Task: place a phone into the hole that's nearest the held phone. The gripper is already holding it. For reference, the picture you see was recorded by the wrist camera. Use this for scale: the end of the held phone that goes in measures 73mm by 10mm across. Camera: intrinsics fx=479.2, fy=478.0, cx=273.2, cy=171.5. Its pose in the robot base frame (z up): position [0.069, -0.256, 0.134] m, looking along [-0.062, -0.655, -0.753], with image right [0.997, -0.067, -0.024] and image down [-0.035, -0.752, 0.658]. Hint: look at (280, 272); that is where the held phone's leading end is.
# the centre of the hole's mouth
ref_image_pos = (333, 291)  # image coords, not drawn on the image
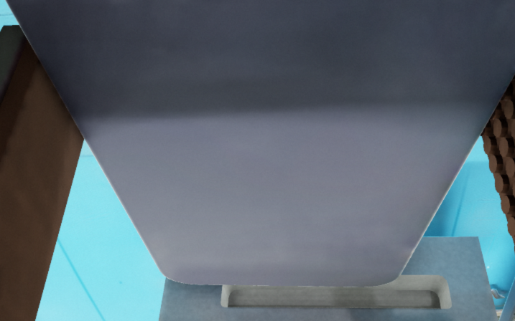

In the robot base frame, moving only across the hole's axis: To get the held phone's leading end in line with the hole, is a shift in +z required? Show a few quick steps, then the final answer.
Move right ≈ 17.2 mm, along [1.00, 0.00, 0.00]
Move away from the camera ≈ -3.9 mm, along [0.00, 0.24, -0.97]
z: 17.2 × 0.0 + -3.9 × -0.97 = 3.8 mm
Final answer: yes
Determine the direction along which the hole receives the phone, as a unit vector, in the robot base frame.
[0.00, -0.97, -0.24]
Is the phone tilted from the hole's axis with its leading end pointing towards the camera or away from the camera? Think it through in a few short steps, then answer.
Leading end at (280, 272)
50 mm back along its center line: (279, 195)
If it were straight, that would be at (267, 188)
The difference has a component of 6.4 px towards the camera
At about 3.52 px/mm, that's 6.4 / 3.52 = 1.8 mm
Its tail end leans asin(1.8 / 50) = 2° that way, so its leading end points away from the camera
Final answer: away
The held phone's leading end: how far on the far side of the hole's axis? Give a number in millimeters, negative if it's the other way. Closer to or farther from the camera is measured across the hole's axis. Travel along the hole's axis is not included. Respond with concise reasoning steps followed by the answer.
Leading end at (280, 272), hole at (333, 291)
Gap along the axis ≈ 6.6 mm
Pushed straight in, it lands at (281, 280)
Its miss has a component of 11.3 px away from the camera
Scale that way ≈ 2.87 px/mm
Offset = 11.3 / 2.87 = 3.9 mm
Final answer: 3.9
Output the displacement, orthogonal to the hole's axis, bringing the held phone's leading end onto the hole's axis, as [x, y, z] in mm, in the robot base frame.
[17.3, -0.9, 3.8]
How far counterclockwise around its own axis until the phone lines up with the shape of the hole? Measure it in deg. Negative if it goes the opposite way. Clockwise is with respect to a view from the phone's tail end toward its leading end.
0
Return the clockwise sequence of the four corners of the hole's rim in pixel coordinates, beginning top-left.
(223, 274), (446, 274), (452, 308), (220, 307)
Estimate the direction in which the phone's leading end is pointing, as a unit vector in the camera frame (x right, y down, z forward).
[0.02, 0.55, 0.84]
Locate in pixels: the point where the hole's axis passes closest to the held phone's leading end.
(334, 283)
